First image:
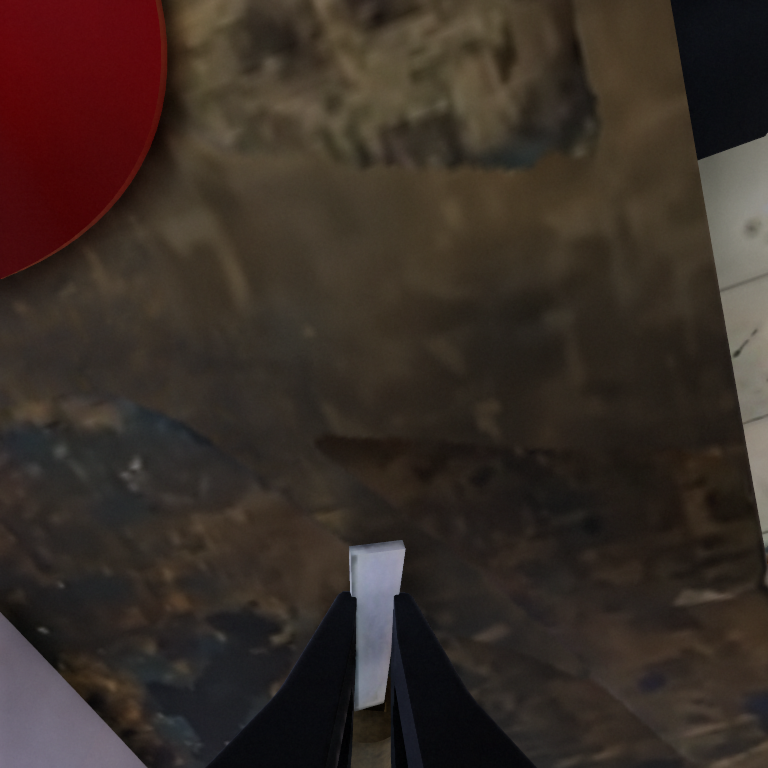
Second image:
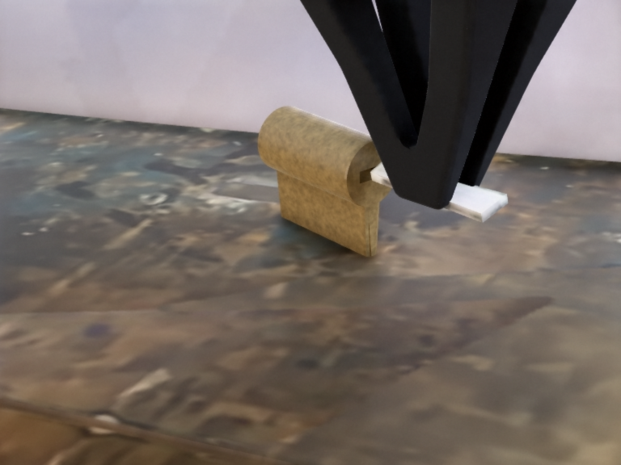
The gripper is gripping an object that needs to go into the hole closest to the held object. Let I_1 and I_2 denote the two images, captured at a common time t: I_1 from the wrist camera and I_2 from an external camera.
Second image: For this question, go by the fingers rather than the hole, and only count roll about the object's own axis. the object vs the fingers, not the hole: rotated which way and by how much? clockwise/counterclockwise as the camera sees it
counterclockwise, 11°
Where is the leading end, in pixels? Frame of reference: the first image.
(368, 704)
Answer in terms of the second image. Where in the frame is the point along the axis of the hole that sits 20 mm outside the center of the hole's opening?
(429, 196)
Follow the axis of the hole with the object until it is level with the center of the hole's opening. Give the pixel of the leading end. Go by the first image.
(367, 710)
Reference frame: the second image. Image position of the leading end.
(375, 169)
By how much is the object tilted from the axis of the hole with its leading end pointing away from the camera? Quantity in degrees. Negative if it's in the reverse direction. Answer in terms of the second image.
-2
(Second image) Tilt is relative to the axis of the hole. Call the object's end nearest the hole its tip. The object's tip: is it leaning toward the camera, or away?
toward
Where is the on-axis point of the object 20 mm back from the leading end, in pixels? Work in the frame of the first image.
(372, 626)
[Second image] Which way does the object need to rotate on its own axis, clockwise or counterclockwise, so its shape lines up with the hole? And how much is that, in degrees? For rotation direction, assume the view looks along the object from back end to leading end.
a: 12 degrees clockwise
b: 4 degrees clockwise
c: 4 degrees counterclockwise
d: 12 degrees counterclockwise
a
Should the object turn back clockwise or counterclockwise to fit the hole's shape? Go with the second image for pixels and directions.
clockwise
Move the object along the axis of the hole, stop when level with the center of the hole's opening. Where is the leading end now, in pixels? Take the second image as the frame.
(371, 167)
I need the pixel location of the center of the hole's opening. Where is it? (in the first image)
(364, 702)
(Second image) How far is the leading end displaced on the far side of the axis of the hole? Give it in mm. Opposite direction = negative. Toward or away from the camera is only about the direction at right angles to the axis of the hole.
-1.3
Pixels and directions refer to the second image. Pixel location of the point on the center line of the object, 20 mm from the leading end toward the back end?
(437, 189)
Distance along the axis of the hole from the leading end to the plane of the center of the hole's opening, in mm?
1.7 mm
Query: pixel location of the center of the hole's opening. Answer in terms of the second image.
(372, 173)
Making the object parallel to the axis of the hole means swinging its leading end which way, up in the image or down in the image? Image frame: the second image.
Up
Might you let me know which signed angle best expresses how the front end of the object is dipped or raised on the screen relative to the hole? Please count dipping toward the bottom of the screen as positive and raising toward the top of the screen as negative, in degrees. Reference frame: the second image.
+3°
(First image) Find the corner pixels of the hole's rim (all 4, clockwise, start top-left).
(343, 694), (386, 697), (386, 711), (342, 708)
